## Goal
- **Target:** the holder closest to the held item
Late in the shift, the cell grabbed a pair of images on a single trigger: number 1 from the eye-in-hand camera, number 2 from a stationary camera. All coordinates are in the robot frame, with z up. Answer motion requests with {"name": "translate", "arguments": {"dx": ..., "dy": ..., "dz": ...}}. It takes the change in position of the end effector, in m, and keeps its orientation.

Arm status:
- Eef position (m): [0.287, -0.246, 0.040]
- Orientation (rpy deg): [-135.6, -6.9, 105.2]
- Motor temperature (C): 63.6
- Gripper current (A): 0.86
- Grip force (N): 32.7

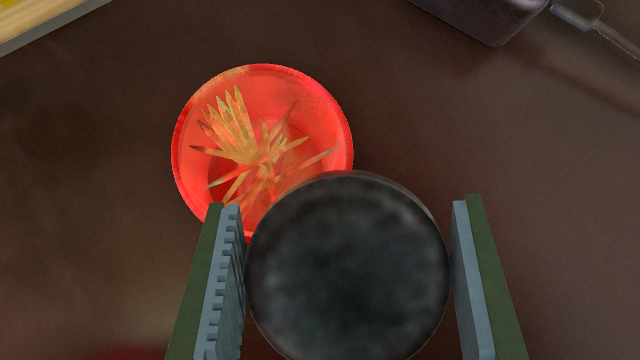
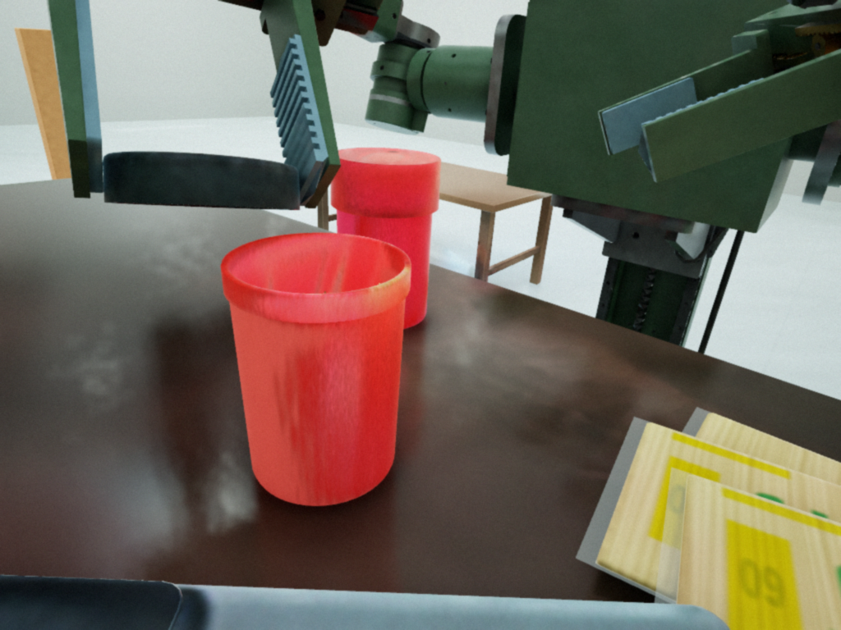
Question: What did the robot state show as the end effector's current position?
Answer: [0.287, -0.246, 0.040]
